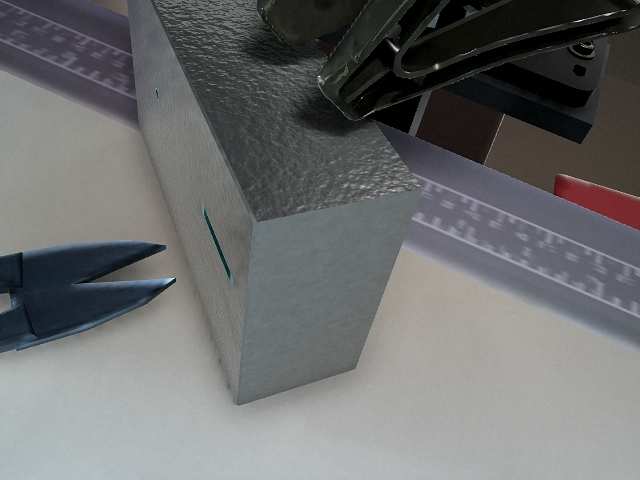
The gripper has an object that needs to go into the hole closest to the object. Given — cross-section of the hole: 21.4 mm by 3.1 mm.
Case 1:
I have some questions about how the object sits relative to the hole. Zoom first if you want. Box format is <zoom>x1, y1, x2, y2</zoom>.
<zoom>0, 100, 360, 460</zoom>
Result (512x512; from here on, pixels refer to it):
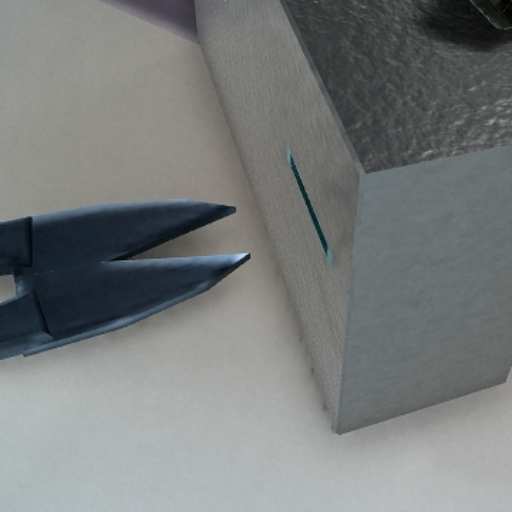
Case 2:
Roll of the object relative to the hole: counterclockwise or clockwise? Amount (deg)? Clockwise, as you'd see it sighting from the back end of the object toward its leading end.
Clockwise, 7°
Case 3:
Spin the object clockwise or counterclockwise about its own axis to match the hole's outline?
Counterclockwise
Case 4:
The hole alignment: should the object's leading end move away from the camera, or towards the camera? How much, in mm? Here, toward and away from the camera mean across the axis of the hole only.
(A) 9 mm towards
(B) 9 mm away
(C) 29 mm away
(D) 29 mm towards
A
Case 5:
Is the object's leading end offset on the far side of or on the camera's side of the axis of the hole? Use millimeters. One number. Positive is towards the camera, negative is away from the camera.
-9
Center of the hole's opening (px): (308, 203)
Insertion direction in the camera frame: [0.91, -0.20, 0.36]
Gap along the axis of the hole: 10 mm
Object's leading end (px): (243, 232)
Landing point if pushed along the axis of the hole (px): (300, 219)
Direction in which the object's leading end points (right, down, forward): [0.91, -0.23, 0.34]
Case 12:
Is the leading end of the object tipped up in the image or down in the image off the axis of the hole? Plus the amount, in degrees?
Up, 1°
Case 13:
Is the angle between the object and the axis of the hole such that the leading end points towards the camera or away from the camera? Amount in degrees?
Towards, 1°
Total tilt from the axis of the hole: 2°
